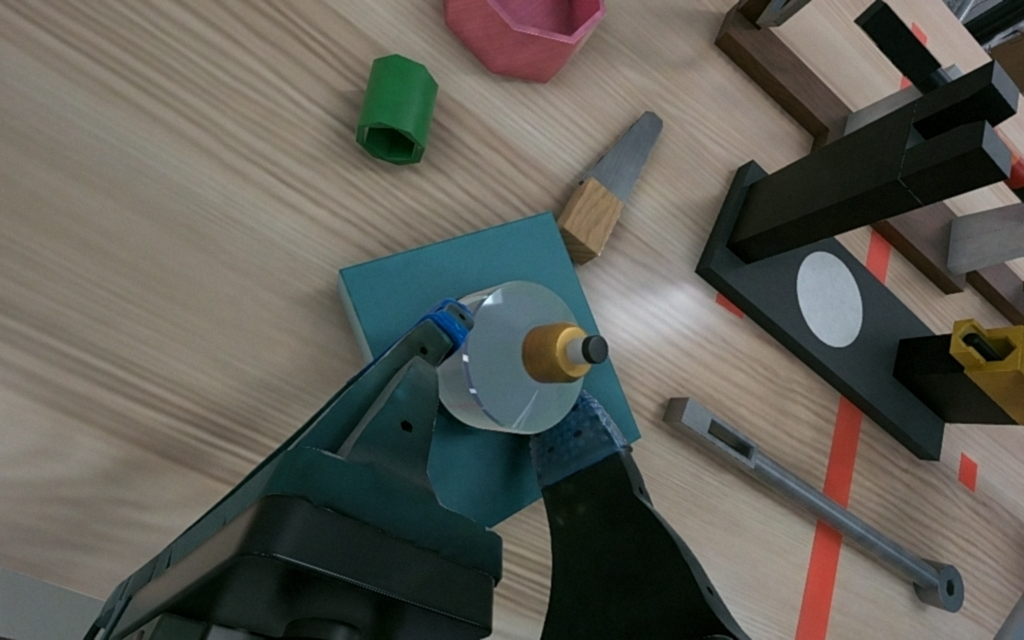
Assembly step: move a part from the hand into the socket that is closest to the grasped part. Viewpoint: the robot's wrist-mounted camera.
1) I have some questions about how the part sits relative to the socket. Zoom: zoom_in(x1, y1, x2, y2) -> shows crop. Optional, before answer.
zoom_in(340, 220, 650, 530)
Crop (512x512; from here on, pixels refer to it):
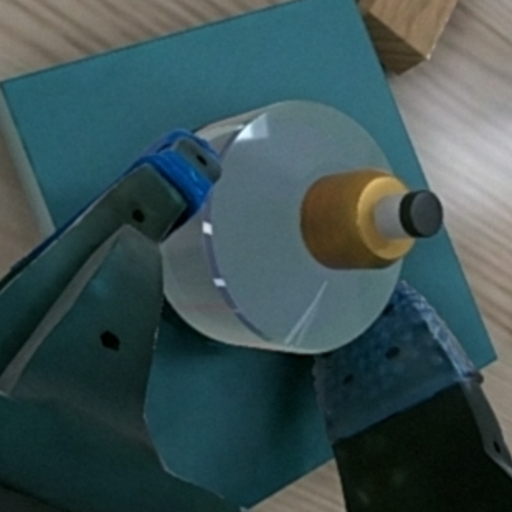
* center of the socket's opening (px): (238, 232)
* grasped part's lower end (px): (247, 230)
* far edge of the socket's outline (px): (334, 206)
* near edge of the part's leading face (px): (148, 259)
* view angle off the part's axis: 33 degrees
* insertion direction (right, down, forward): [-0.39, 0.17, 0.91]
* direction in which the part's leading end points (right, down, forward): [-0.58, 0.12, 0.80]
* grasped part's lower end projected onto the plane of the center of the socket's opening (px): (238, 232)
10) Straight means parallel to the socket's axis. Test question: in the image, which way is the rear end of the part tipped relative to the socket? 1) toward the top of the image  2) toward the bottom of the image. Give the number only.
2
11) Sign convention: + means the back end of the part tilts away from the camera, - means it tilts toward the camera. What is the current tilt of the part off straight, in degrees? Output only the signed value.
+12
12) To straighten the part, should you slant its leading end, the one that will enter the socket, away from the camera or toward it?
away
